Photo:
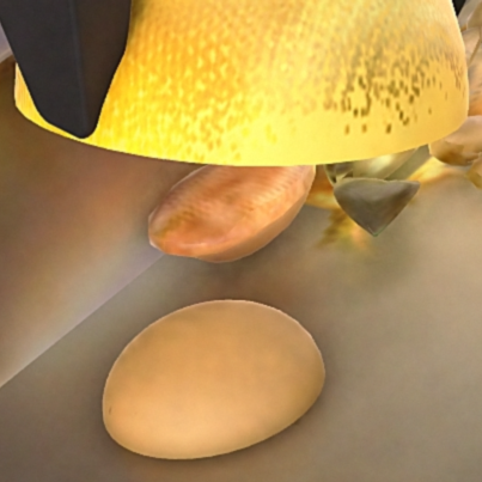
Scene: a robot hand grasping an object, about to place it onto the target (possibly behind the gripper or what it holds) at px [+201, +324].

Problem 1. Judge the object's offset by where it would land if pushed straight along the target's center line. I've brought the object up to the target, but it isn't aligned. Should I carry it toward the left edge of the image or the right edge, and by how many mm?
The left edge, 8.2 mm
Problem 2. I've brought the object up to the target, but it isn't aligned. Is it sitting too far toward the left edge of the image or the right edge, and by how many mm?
The right edge, 8.2 mm
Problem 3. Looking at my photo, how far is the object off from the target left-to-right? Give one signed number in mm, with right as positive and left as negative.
+8.2 mm
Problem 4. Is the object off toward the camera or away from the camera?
away from the camera
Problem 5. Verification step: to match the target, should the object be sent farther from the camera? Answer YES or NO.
NO
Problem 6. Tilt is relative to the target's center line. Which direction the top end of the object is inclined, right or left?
It is inclined to the right.
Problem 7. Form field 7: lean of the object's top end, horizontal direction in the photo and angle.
Right, 11°
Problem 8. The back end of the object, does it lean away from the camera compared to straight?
Yes
